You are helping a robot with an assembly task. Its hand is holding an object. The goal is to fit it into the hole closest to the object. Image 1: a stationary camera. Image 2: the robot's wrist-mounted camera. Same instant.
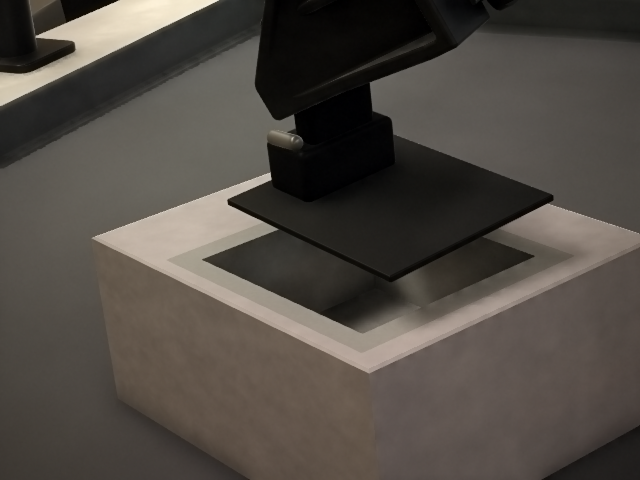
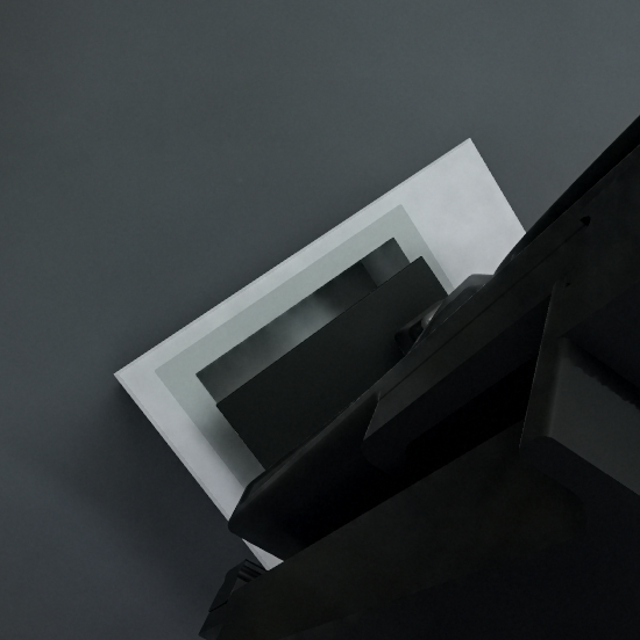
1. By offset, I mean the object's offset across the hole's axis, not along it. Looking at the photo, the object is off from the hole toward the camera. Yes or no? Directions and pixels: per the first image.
No
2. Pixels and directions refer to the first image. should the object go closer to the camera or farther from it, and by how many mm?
closer to the camera, 2.6 mm
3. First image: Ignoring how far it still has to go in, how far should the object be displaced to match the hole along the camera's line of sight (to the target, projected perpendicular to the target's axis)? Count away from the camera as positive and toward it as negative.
-2.6 mm
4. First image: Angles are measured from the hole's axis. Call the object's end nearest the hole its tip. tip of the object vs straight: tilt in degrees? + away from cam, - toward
+4°
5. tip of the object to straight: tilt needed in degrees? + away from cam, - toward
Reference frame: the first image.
-4°
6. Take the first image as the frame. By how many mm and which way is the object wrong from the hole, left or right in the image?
7.8 mm right
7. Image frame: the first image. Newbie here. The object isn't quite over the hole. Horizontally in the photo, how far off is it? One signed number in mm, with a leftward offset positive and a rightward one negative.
-7.8 mm
